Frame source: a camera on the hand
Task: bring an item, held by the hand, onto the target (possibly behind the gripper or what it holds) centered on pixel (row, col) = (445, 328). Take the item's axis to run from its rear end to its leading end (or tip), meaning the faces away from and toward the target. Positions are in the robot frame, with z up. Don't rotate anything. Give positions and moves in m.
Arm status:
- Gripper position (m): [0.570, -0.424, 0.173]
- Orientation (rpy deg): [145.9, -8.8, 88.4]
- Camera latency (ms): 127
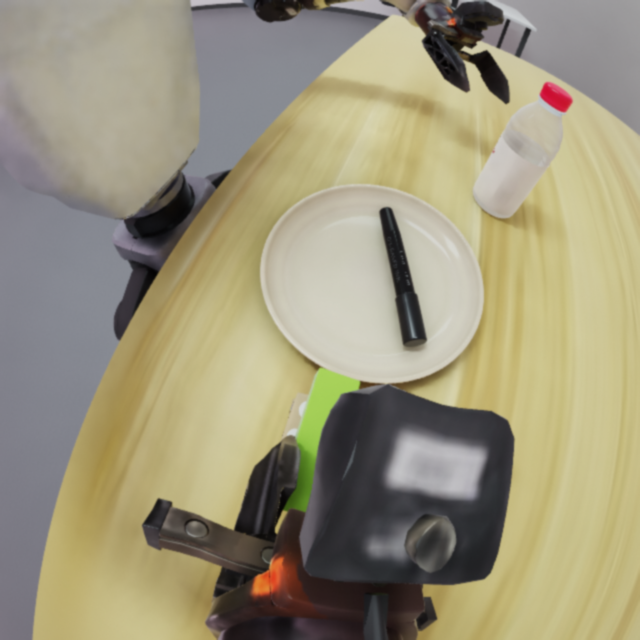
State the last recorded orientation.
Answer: [145.9, -8.8, 88.4]
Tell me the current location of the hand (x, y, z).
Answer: [0.570, -0.424, 0.173]
